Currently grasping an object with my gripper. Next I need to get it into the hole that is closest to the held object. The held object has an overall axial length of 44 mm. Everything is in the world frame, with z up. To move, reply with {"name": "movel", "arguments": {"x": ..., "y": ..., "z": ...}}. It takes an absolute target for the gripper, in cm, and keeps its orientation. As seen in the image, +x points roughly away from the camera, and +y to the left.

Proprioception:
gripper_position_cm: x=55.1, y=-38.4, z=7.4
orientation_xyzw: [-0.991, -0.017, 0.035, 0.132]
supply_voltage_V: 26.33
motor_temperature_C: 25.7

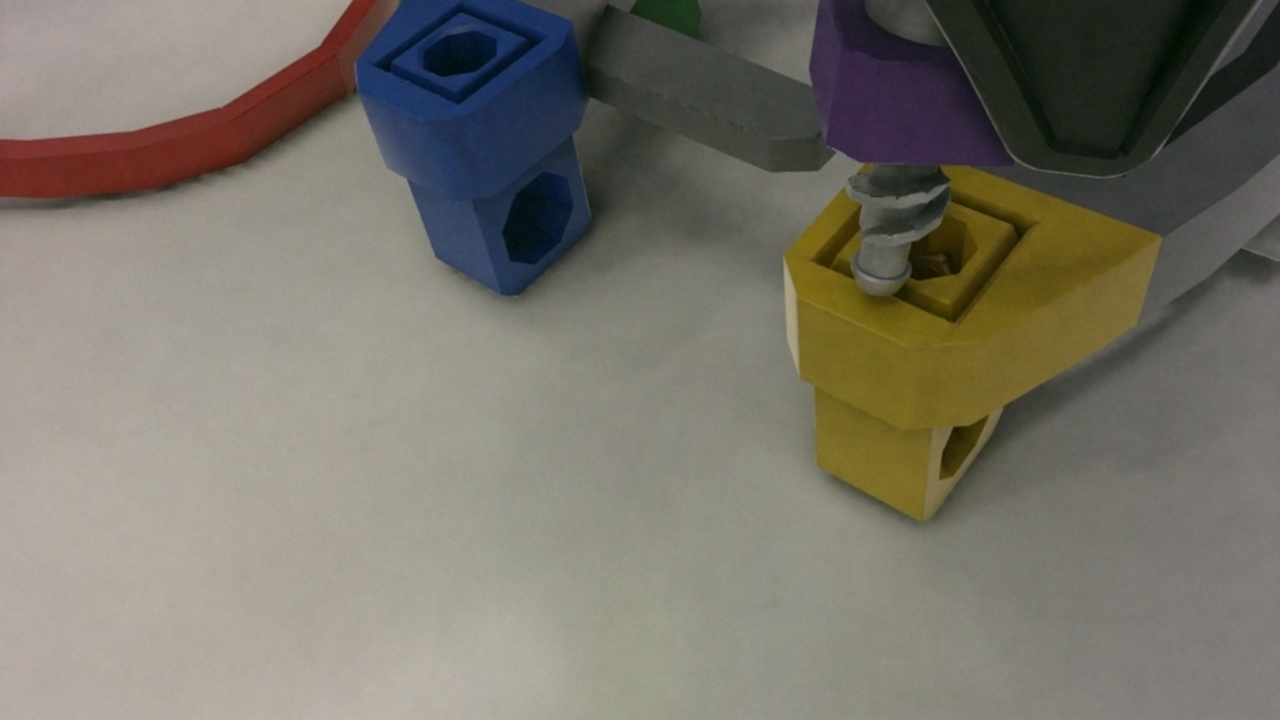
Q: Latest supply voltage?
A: 26.33 V

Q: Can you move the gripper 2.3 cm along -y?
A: {"name": "movel", "arguments": {"x": 55.1, "y": -40.7, "z": 7.4}}
